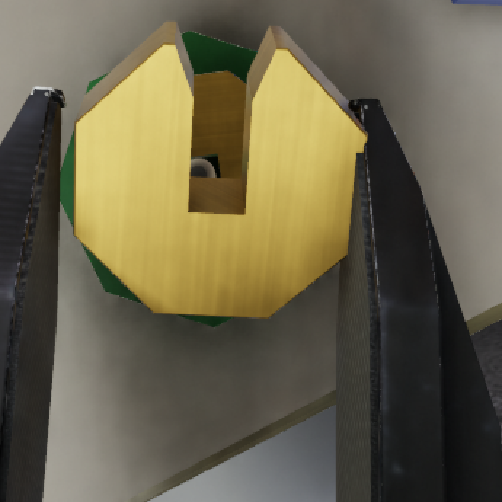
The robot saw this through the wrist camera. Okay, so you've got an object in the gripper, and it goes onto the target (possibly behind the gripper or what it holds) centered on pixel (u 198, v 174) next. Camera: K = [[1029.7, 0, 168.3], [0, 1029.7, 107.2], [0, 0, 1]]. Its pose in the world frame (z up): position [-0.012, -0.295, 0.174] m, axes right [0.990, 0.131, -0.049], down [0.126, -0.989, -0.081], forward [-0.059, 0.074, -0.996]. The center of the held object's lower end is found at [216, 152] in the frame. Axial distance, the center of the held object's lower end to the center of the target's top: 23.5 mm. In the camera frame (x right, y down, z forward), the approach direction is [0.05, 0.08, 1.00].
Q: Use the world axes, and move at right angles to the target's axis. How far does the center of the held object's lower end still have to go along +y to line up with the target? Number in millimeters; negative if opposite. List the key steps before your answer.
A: Move right ≈ -3.0 mm, along [0.99, 0.13, 0.00]
Move down in the image ≈ 2.6 mm, along [0.13, -0.99, 0.00]
y: -3.0 × 0.13 + 2.6 × -0.99 = -3.0 mm
Answer: -3.0
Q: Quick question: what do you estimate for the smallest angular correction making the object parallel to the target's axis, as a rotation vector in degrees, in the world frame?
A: [-21, -4, 0]
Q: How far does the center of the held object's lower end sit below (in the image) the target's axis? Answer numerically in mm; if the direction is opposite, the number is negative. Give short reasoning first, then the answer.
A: Leading end at [216, 152], target at [198, 174]
Gap along the axis ≈ 23.5 mm
Pushed straight on, it lands at [216, 158]
Its miss has a component of 16.5 px up in the image
Scale that way ≈ 6.3 px/mm
Offset = 16.5 / 6.3 = 2.6 mm
Answer: -2.6
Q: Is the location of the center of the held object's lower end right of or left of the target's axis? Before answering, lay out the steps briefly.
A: Leading end at [216, 152], target at [198, 174]
Gap along the axis ≈ 23.5 mm
Pushed straight on, it lands at [216, 158]
Its miss has a component of 18.6 px right
Scale that way ≈ 6.29 px/mm
Offset = 18.6 / 6.29 = 3.0 mm
Answer: Right
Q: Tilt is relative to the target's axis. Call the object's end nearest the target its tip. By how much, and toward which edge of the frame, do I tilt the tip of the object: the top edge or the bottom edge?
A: 21° toward the bottom edge
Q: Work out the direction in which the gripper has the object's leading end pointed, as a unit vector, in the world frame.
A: [-0.07, 0.36, -0.93]
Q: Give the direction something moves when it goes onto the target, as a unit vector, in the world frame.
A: [0.00, 0.00, -1.00]
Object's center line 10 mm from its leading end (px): [217, 178]
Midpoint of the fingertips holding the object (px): [221, 94]
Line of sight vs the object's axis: 19°
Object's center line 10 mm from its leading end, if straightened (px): [215, 149]
